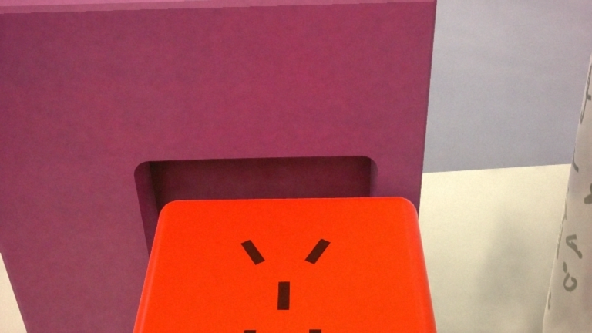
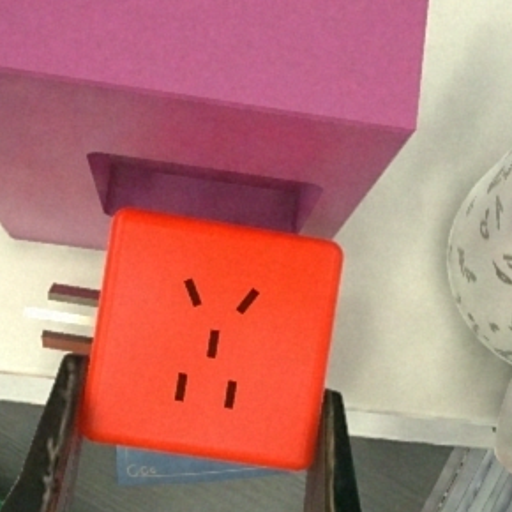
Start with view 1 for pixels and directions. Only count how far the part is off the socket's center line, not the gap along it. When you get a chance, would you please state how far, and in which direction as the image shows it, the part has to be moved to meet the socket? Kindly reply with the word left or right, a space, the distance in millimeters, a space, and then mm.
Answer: left 8 mm

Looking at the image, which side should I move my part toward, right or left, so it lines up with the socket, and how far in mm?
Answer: Left, 8 mm

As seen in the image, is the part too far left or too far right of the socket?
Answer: Too far right

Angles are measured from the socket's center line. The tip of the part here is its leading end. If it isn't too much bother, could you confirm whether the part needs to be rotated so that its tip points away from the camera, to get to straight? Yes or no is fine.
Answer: Yes

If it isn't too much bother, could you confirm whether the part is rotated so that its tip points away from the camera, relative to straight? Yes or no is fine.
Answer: No

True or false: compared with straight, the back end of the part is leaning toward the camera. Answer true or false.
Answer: false
